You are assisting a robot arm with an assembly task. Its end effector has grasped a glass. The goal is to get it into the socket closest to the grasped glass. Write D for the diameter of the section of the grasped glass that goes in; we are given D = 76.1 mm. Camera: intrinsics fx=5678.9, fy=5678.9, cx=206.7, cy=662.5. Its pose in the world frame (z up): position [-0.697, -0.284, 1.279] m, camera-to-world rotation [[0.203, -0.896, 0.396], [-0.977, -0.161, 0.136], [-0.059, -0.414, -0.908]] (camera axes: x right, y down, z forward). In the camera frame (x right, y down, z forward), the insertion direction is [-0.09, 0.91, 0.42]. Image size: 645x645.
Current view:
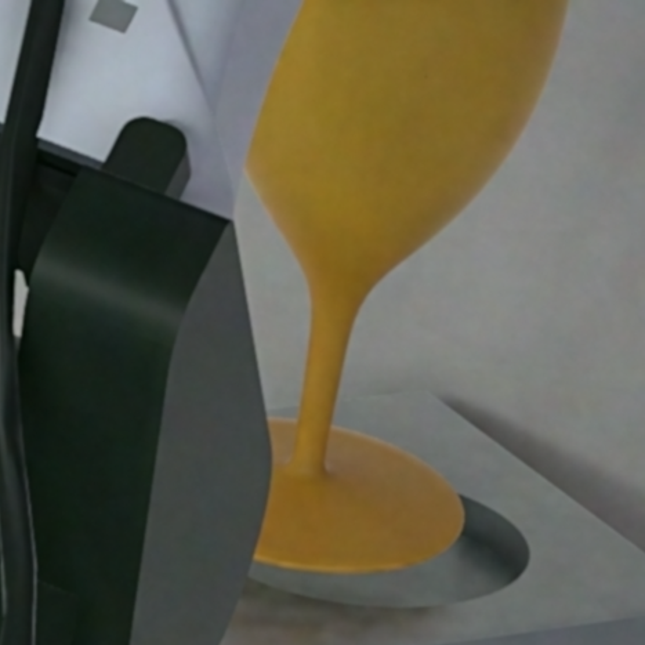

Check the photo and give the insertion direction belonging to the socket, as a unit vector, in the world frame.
[-0.67, 0.00, -0.75]
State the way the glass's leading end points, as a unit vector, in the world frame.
[-0.63, 0.06, -0.78]
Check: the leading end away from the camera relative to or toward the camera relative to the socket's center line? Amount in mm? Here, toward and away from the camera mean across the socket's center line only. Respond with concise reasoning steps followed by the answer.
Leading end at [301, 497], socket at [362, 537]
Gap along the axis ≈ 10.9 mm
Pushed straight in, it lands at [296, 540]
Its miss has a component of 10.2 px toward the camera
Scale that way ≈ 1.68 px/mm
Offset = 10.2 / 1.68 = 6.1 mm
Answer: toward, 6.1 mm
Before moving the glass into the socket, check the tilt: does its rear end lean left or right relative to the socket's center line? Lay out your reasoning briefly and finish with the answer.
Leading end at [301, 497]
50 mm back along its center line: [334, 303]
If it were straight, that would be at [323, 297]
The difference has a component of 12.1 px right
At about 4.37 px/mm, that's 12.1 / 4.37 = 2.8 mm
Its rear end leans asin(2.8 / 50) = 3° that way, so its leading end points left
Answer: right
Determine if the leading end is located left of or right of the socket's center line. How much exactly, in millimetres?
left, 15.2 mm
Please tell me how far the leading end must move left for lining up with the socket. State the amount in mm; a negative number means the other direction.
-15.2
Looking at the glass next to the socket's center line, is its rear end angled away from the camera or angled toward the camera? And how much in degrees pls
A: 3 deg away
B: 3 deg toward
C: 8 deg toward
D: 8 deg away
B
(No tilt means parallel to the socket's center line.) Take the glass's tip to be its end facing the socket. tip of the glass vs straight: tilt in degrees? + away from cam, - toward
+3°
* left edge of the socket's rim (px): [195, 519]
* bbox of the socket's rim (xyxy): [195, 470, 529, 607]
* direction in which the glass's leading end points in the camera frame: [-0.14, 0.87, 0.46]
